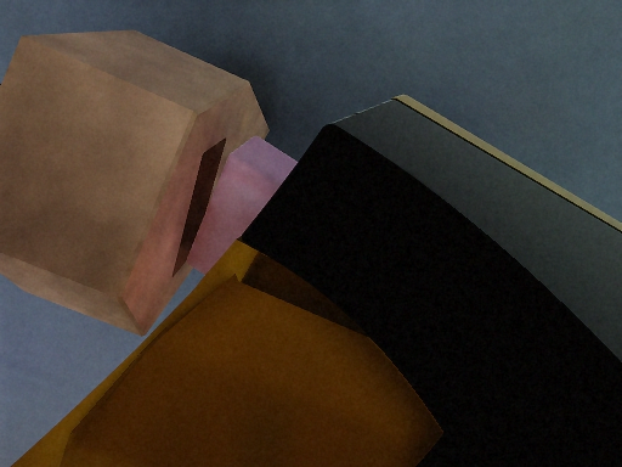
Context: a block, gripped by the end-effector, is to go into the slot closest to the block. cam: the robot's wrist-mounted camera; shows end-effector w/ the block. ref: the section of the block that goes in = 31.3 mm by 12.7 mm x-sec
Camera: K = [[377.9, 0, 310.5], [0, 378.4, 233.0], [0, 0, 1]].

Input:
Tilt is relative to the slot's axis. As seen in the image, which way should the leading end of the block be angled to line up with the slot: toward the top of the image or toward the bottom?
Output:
bottom
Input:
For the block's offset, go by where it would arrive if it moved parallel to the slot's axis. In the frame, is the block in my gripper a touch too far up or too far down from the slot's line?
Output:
up
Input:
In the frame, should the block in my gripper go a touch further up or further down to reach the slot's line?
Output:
down
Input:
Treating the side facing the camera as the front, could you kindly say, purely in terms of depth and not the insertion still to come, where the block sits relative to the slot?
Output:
In front of it
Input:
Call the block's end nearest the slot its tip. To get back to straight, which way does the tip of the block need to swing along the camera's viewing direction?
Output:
Toward the camera
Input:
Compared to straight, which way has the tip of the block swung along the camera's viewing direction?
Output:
Away from the camera
